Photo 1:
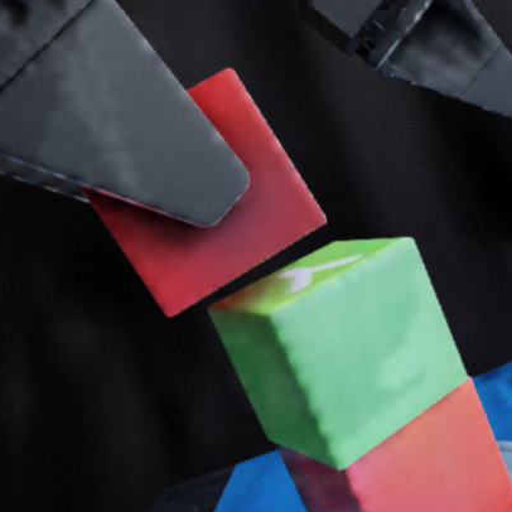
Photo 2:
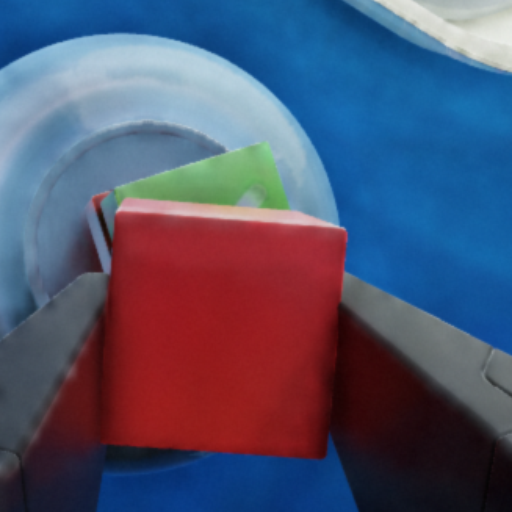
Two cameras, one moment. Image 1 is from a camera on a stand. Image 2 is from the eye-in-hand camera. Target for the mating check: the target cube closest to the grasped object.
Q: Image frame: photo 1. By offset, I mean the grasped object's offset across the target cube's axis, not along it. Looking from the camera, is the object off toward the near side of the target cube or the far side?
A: Far side
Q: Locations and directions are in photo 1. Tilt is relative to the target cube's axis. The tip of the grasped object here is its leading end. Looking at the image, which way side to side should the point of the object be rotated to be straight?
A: Left
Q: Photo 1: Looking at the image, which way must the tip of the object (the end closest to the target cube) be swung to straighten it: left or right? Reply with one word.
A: left
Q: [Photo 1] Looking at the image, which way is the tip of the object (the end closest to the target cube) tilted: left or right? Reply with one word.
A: right
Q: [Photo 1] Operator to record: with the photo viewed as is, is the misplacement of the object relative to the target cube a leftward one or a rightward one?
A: Leftward
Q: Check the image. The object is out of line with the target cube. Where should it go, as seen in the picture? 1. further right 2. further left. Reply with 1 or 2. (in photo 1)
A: 1
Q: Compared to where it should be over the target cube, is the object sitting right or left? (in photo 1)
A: left
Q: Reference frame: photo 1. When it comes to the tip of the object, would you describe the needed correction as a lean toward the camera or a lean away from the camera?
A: Away
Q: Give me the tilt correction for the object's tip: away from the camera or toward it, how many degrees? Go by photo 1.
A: Away from the camera, 8°
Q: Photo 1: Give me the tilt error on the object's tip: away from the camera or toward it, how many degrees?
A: Toward the camera, 8°
